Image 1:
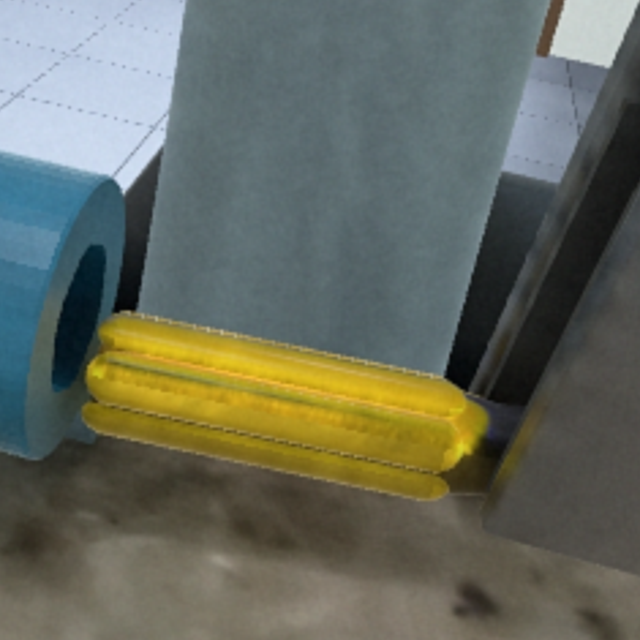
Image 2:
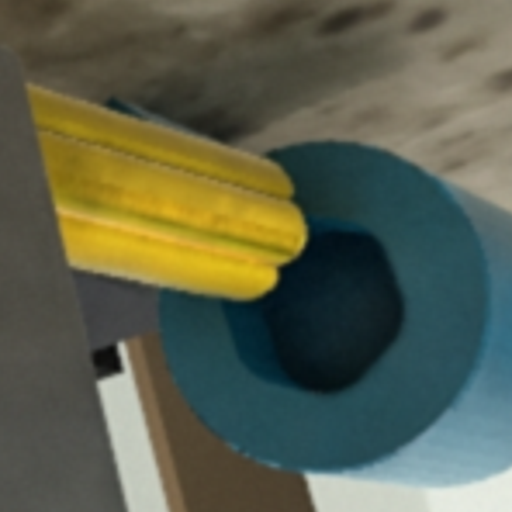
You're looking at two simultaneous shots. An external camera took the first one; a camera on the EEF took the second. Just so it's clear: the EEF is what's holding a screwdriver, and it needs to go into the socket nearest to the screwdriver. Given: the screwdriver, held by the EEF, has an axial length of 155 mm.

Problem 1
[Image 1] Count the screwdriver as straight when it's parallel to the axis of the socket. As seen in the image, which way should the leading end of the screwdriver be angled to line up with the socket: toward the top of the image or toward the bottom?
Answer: top
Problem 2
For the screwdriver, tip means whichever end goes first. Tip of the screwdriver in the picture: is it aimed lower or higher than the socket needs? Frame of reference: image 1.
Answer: lower
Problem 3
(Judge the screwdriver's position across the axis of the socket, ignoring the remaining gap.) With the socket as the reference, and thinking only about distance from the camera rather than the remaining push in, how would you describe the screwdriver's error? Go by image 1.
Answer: Further from the camera than the target
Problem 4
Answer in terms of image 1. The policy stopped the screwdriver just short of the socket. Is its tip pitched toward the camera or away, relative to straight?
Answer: Its tip is pitched toward the camera.
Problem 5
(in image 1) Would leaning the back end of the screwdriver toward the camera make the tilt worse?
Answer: No
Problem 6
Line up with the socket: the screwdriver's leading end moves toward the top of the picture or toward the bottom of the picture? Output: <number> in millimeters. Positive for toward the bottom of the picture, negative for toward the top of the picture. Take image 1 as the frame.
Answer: -6
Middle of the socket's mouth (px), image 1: (80, 317)
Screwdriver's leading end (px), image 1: (93, 366)
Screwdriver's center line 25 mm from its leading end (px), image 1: (274, 405)
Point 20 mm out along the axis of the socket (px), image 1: (230, 355)
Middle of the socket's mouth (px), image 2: (308, 302)
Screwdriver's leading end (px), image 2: (246, 231)
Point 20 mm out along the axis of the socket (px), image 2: (218, 275)
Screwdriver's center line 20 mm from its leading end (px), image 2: (136, 201)
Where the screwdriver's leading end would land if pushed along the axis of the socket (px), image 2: (253, 233)
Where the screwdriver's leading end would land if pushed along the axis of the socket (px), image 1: (83, 364)
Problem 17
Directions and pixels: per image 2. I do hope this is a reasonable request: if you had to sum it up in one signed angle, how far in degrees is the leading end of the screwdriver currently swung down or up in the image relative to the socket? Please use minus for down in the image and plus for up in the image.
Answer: +2.6°
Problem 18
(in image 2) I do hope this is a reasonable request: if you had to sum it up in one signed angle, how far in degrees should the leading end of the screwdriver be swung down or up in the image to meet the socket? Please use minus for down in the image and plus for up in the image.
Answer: -2.6°
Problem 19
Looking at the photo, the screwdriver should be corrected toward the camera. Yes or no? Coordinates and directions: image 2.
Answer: Yes
